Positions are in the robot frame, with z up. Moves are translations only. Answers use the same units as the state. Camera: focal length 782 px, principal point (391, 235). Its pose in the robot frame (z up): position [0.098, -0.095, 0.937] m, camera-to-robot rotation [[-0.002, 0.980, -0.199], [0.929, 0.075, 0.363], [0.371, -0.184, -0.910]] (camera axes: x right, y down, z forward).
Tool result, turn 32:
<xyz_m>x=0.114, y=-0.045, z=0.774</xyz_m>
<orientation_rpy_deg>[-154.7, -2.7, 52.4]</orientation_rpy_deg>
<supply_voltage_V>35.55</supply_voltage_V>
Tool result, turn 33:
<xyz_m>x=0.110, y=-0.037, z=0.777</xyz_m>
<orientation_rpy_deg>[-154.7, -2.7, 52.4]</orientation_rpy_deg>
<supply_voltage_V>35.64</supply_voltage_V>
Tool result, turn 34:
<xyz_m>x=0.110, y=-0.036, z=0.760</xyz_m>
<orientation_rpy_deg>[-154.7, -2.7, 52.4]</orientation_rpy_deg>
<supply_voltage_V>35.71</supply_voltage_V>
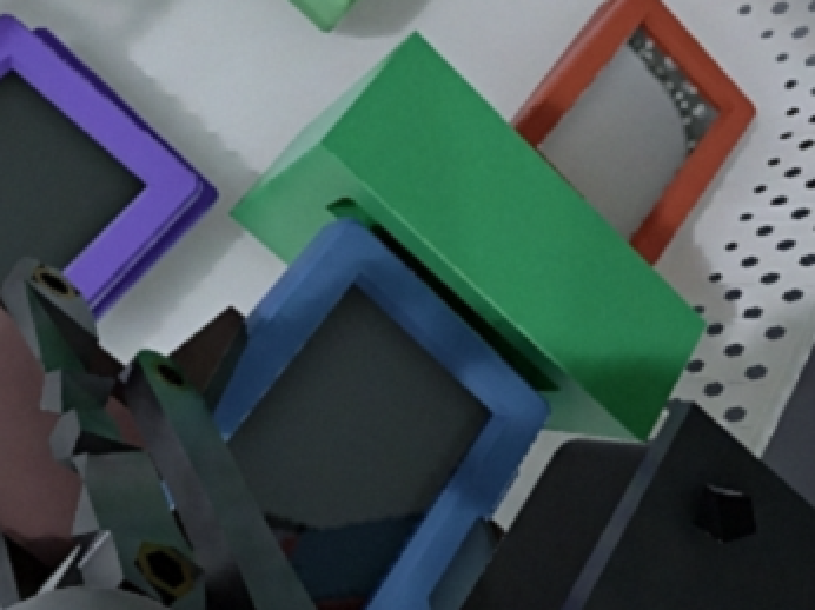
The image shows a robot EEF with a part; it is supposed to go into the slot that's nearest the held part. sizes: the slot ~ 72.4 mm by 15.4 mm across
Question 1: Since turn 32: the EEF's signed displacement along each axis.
x=-0.004, y=0.009, z=-0.014
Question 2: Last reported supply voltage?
35.71 V
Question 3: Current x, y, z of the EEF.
x=0.110, y=-0.036, z=0.760
